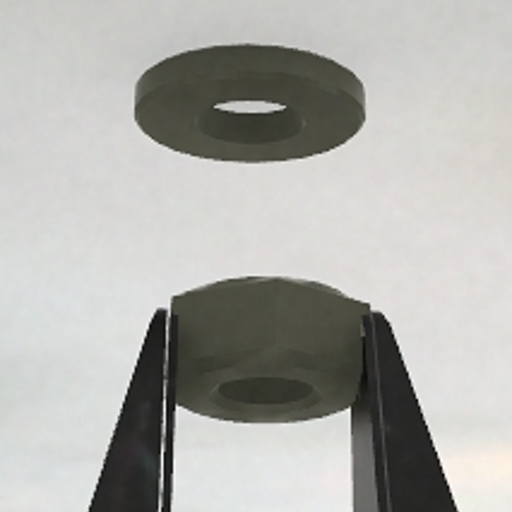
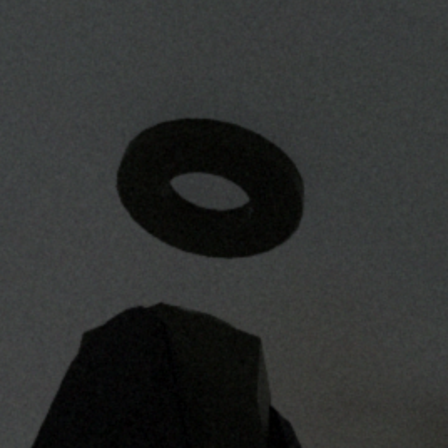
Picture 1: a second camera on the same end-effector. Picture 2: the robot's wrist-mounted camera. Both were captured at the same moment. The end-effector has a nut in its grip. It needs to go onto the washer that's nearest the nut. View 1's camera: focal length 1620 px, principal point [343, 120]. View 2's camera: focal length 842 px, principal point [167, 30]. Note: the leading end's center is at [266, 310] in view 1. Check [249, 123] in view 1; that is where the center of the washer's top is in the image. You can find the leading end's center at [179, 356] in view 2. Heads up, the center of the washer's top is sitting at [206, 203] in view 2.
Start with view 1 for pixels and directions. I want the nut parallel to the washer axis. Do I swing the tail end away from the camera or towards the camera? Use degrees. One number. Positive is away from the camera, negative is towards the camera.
5

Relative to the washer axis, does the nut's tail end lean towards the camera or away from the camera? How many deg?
towards, 5°
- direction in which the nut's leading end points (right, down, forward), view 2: [0.14, -0.59, 0.80]
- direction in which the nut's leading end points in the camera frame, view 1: [-0.01, -0.88, 0.47]

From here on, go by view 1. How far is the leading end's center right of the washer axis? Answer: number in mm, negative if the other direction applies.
1.4
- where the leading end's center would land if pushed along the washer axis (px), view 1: [268, 127]

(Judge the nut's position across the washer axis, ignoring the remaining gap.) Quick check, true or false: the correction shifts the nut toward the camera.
True

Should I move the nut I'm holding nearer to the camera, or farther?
I should move it nearer.
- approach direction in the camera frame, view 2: [0.21, -0.63, 0.74]
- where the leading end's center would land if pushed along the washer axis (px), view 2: [209, 214]
